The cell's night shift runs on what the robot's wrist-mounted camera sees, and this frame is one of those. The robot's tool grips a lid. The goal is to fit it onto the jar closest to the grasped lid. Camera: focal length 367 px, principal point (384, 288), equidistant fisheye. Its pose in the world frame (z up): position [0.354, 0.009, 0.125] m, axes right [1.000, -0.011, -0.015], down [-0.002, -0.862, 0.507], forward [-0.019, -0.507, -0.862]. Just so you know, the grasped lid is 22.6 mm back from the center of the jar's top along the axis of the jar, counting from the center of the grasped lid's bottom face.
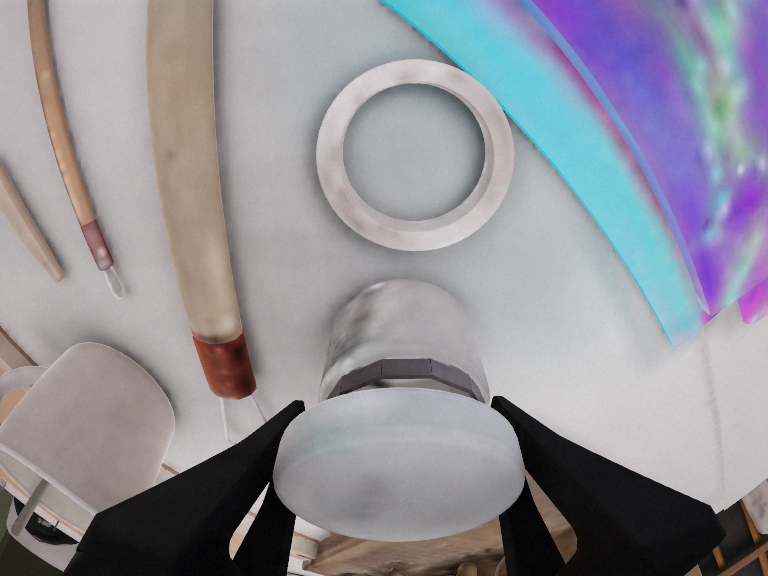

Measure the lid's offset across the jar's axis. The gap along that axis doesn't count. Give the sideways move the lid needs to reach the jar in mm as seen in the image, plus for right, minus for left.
+1.9 mm

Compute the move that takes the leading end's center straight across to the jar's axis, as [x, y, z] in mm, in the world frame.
[2.5, -15.0, 0.0]

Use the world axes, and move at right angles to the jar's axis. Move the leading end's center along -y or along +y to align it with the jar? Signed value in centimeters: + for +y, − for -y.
-1.50

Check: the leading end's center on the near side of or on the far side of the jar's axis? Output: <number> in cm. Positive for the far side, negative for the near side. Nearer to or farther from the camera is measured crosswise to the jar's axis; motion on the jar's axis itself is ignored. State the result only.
-1.51

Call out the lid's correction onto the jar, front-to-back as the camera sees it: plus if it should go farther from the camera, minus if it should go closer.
+15.1 mm

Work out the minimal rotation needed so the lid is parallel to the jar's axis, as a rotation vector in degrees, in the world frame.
[-1, 0, 0]

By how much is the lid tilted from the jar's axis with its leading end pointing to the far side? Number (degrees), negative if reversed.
-0.6
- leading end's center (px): (399, 466)
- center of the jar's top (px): (405, 432)
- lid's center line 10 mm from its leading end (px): (399, 501)
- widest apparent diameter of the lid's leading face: 237 px
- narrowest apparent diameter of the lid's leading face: 125 px
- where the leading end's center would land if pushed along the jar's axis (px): (398, 402)
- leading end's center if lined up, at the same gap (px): (406, 493)
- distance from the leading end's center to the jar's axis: 1.52 cm
